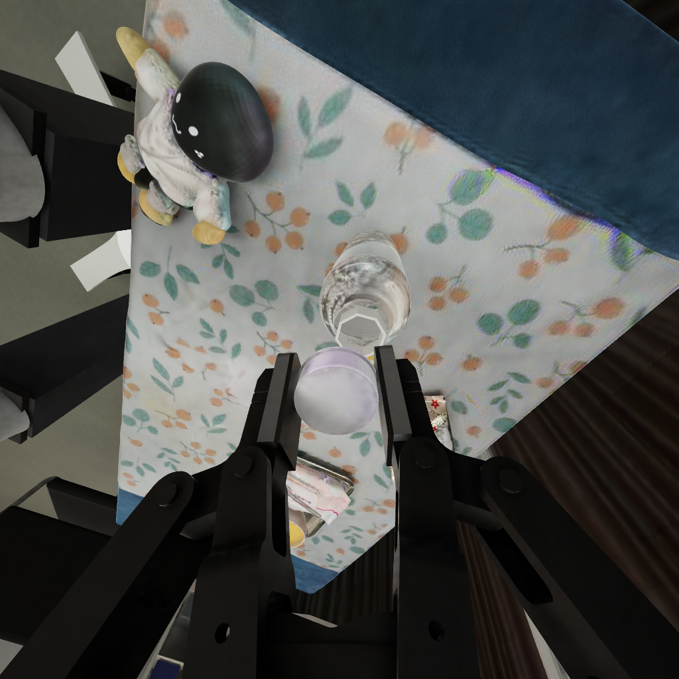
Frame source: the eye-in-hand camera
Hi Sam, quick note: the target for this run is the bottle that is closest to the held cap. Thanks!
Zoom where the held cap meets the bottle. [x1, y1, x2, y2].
[260, 270, 440, 450]
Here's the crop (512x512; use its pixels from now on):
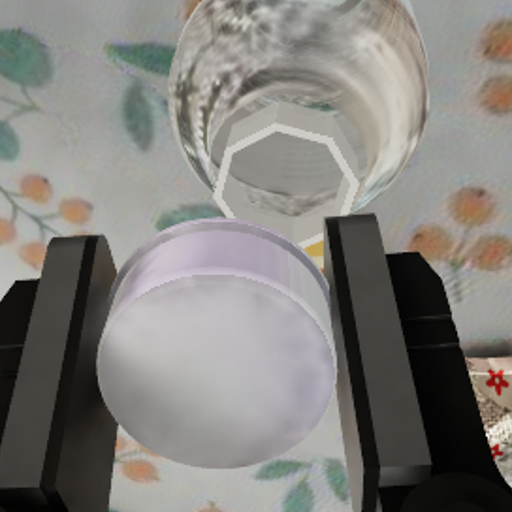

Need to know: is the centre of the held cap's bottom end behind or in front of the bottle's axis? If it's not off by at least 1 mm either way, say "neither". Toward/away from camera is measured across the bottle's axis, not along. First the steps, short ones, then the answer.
Leading end at (220, 318), bottle at (284, 190)
Gap along the axis ≈ 35.2 mm
Pushed straight on, it lands at (246, 199)
Its miss has a component of 15.0 px away from the viewer
Scale that way ≈ 4.95 px/mm
Offset = 15.0 / 4.95 = 3.0 mm
Final answer: Behind

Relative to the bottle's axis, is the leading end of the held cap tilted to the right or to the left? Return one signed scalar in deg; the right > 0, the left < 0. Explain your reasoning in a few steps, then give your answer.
Leading end at (220, 318)
10 mm back along its center line: (218, 361)
If it were straight, that would be at (210, 366)
The difference has a component of 6.5 px to the right
At about 7.84 px/mm, that's 6.5 / 7.84 = 0.8 mm
Its rear end leans asin(0.8 / 10) = 5° that way, so its leading end points to the left
Final answer: -5

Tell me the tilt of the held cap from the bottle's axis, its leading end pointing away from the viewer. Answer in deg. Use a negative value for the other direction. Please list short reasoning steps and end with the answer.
Leading end at (220, 318)
10 mm back along its center line: (218, 361)
If it were straight, that would be at (210, 366)
The difference has a component of 5.8 px toward the viewer
At about 6.05 px/mm, that's 5.8 / 6.05 = 1.0 mm
Its rear end leans asin(1.0 / 10) = 6° that way, so its leading end points away from the viewer
Final answer: 6
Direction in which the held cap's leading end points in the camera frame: [0.03, -0.40, 0.92]
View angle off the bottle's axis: 28°
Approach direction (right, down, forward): [0.13, -0.47, 0.87]
